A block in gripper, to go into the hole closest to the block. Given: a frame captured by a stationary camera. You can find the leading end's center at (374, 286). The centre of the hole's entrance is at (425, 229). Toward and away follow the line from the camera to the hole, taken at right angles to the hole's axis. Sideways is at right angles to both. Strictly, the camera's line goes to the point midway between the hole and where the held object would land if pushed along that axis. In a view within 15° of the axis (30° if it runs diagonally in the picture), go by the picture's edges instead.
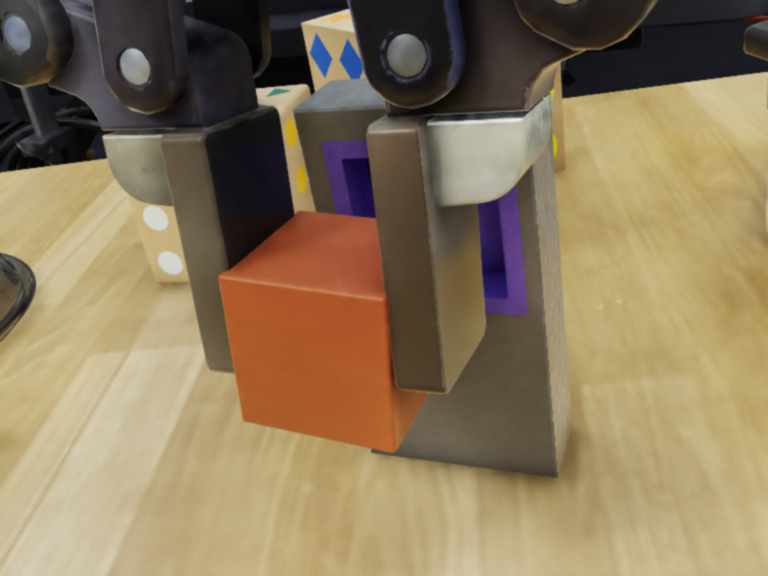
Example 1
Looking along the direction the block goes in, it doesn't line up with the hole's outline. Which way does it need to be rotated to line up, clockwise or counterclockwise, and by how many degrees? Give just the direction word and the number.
counterclockwise 5

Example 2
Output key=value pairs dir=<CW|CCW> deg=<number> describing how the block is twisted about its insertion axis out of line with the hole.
dir=CW deg=5

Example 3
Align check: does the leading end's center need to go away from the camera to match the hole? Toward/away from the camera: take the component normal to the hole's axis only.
Yes

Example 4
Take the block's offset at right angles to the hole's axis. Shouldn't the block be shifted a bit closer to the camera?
No

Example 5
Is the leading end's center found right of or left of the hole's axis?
Left

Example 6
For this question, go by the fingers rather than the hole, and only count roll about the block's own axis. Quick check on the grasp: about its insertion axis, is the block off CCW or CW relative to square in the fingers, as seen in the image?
CW

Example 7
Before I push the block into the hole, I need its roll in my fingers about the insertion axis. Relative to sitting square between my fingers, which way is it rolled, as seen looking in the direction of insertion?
Clockwise

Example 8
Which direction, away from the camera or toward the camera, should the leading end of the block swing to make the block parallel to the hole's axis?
Toward

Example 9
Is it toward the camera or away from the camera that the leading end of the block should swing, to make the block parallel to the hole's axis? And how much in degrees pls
Toward, 3°

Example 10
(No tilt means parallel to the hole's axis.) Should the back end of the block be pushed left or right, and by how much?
Right, 3°

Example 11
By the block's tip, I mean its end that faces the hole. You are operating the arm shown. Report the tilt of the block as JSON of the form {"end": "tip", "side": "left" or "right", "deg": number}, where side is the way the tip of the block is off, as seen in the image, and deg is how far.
{"end": "tip", "side": "right", "deg": 3}
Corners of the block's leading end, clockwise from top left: (298, 209), (445, 224), (448, 363), (313, 340)
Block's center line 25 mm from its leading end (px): (307, 366)
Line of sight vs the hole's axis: 33°
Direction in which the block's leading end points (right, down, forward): [0.37, -0.45, 0.81]

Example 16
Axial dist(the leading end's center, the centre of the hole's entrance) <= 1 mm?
No
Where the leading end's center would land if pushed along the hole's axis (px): (423, 217)
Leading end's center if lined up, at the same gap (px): (377, 300)
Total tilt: 4°
